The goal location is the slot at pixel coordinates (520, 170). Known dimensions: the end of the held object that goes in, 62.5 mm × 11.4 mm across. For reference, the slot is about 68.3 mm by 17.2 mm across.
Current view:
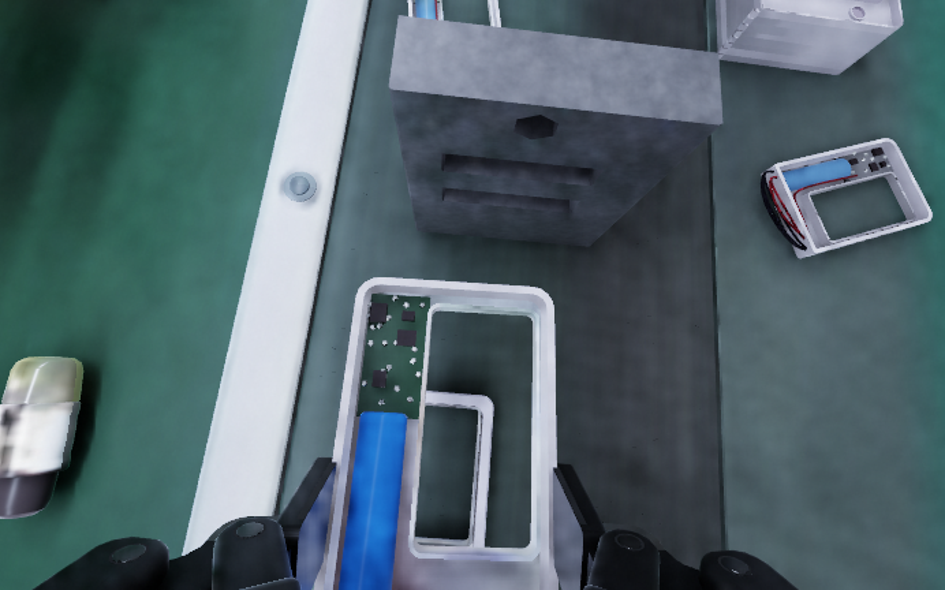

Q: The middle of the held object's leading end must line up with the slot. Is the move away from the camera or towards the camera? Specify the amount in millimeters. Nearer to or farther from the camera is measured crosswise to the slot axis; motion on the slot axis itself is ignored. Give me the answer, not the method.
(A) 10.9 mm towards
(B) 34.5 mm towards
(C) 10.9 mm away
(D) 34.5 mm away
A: D
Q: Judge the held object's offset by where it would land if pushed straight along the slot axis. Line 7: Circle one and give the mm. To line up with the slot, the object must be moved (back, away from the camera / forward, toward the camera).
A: Back, away from the camera, 34.5 mm
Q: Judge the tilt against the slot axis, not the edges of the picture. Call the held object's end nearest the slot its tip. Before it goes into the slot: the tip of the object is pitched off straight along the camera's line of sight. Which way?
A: Away from the lens
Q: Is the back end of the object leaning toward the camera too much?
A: Yes
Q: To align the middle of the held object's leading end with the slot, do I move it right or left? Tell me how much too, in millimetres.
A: right, 20.5 mm
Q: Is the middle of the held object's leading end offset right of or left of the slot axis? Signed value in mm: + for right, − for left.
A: -20.5
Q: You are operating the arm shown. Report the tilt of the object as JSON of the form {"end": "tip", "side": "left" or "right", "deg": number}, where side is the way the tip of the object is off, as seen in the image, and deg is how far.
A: {"end": "tip", "side": "left", "deg": 2}
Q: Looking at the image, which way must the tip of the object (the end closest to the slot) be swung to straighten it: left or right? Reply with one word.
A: right
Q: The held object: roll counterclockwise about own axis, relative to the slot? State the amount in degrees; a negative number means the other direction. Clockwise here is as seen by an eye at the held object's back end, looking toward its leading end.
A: 0
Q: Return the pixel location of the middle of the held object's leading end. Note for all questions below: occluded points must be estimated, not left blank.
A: x=457, y=286
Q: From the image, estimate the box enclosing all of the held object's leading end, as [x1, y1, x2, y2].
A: [368, 276, 545, 295]
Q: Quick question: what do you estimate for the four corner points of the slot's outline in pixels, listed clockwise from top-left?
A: x=441, y=153, x=604, y=169, x=591, y=186, x=441, y=171
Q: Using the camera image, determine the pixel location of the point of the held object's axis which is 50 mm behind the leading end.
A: x=446, y=448
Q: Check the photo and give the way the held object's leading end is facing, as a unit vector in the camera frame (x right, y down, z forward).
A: [0.04, -0.95, 0.32]
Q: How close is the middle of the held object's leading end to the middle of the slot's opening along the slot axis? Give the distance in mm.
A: 59.7 mm
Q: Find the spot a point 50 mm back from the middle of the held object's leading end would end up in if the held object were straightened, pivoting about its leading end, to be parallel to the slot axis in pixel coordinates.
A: x=443, y=447
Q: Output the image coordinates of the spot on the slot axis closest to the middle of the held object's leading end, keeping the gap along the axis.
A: x=512, y=307
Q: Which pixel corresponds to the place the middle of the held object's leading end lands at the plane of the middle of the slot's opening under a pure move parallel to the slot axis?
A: x=471, y=125
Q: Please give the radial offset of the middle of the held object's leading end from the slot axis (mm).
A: 40.1 mm
